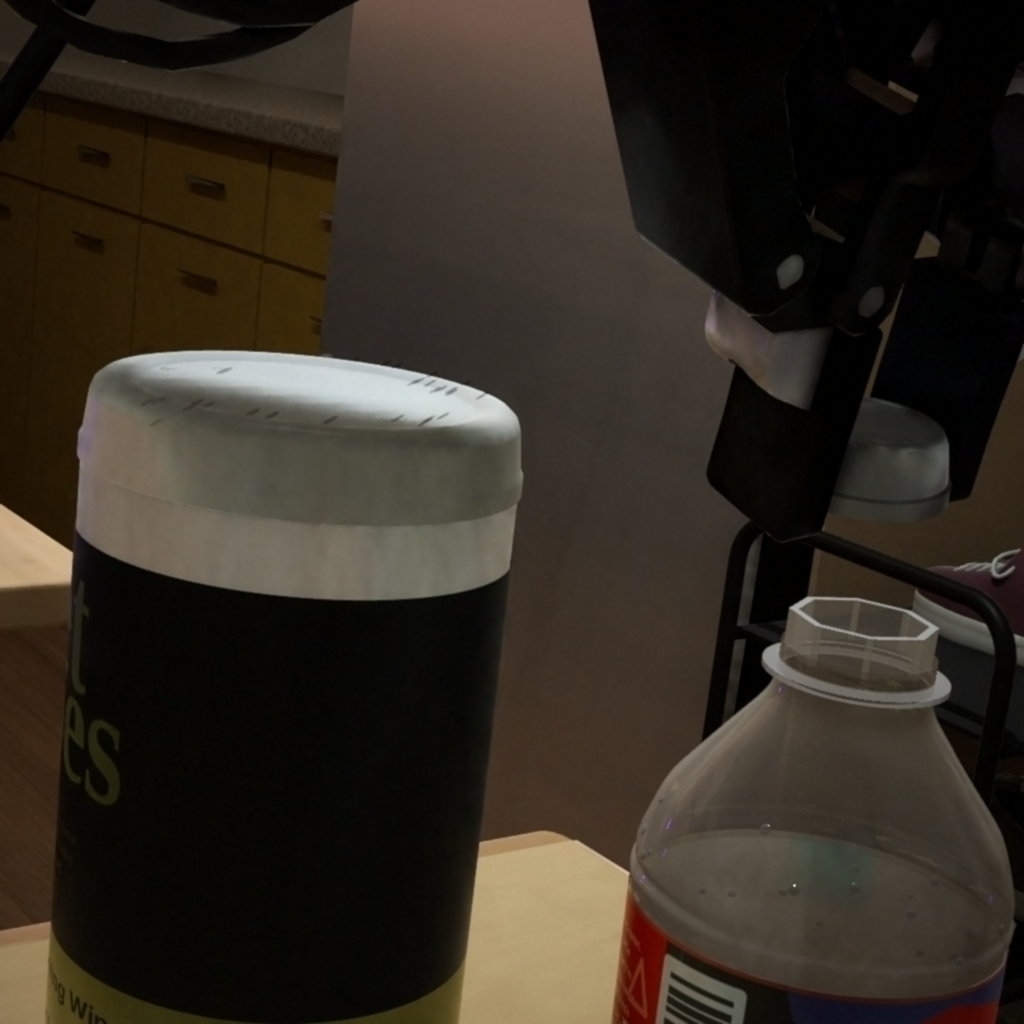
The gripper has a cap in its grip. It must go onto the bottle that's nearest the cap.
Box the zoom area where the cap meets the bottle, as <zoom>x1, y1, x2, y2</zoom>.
<zoom>610, 320, 990, 700</zoom>
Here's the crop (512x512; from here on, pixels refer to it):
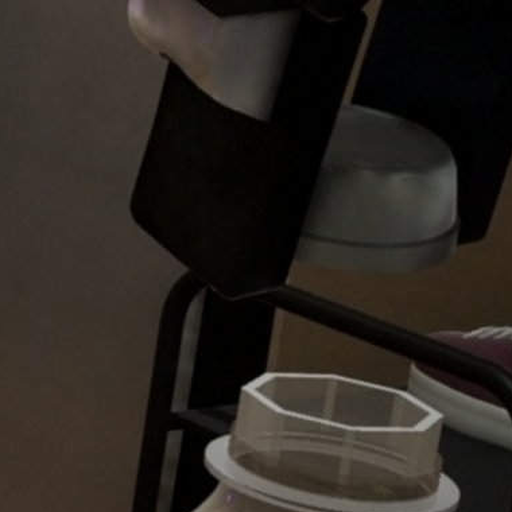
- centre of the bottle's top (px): (342, 400)
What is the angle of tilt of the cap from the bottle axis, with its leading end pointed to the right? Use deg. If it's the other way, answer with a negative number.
-1
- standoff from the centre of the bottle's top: 21 mm
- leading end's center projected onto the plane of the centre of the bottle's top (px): (306, 387)
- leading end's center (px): (333, 223)
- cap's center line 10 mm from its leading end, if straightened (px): (346, 144)
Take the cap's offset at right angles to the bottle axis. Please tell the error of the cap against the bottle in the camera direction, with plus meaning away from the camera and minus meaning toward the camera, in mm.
+3 mm
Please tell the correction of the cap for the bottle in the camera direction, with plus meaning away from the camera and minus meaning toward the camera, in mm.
-3 mm
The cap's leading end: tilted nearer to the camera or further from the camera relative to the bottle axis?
further
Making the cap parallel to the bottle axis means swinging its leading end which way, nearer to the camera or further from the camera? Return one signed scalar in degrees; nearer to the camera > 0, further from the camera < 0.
+10
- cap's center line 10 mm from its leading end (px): (347, 147)
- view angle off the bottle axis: 75 deg
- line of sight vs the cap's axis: 68 deg
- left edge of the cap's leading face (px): (211, 202)
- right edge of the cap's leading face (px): (456, 245)
